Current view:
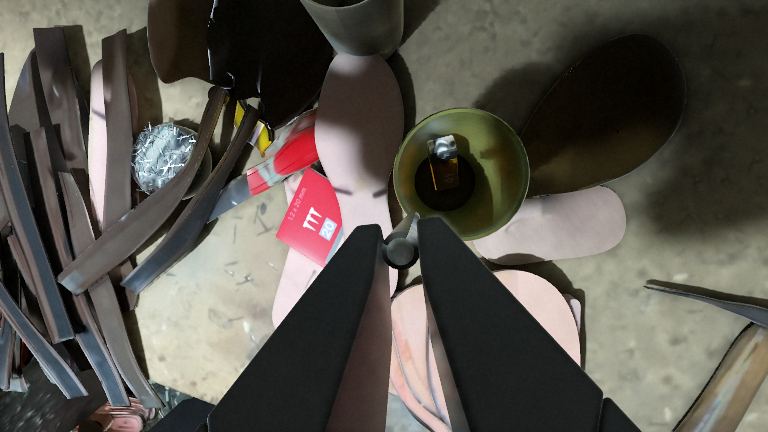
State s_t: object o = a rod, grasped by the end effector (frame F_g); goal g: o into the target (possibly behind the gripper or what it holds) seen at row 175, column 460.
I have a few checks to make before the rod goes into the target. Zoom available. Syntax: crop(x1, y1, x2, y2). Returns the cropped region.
crop(180, 12, 600, 432)
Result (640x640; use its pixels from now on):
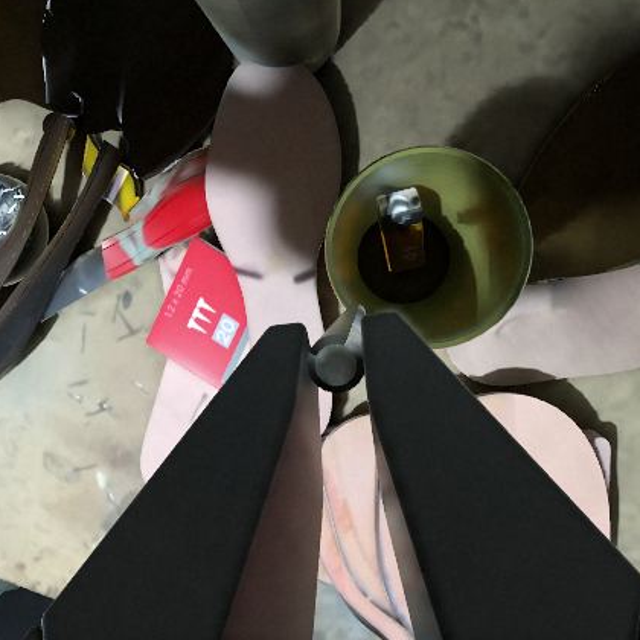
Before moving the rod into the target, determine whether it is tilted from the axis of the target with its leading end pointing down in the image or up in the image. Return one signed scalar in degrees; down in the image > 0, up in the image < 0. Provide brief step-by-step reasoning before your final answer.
Leading end at (356, 311)
50 mm back along its center line: (353, 319)
If it were straight, that would be at (354, 323)
The difference has a component of 4.7 px up in the image
At about 3.88 px/mm, that's 4.7 / 3.88 = 1.2 mm
Its back end leans asin(1.2 / 50) = 1° that way, so its leading end points down in the image
Answer: 1
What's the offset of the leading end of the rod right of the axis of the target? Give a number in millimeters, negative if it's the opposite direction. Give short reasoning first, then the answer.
Leading end at (356, 311), target at (427, 249)
Gap along the axis ≈ 11.9 mm
Pushed straight in, it lands at (356, 309)
Its miss has a component of 69.8 px left
Scale that way ≈ 2.78 px/mm
Offset = 69.8 / 2.78 = 25.1 mm
Answer: -25.1
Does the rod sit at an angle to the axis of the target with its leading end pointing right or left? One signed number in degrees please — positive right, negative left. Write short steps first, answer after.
Leading end at (356, 311)
50 mm back along its center line: (353, 319)
If it were straight, that would be at (354, 323)
The difference has a component of 1.1 px left
At about 3.9 px/mm, that's 1.1 / 3.9 = 0.3 mm
Its back end leans asin(0.3 / 50) = 0° that way
Answer: 0
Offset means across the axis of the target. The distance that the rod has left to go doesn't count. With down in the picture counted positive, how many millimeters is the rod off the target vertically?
21.9 mm
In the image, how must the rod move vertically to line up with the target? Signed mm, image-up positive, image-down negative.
+21.9 mm
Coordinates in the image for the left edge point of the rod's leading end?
(347, 311)
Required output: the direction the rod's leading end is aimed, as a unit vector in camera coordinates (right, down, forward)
[0.10, -0.04, 0.99]
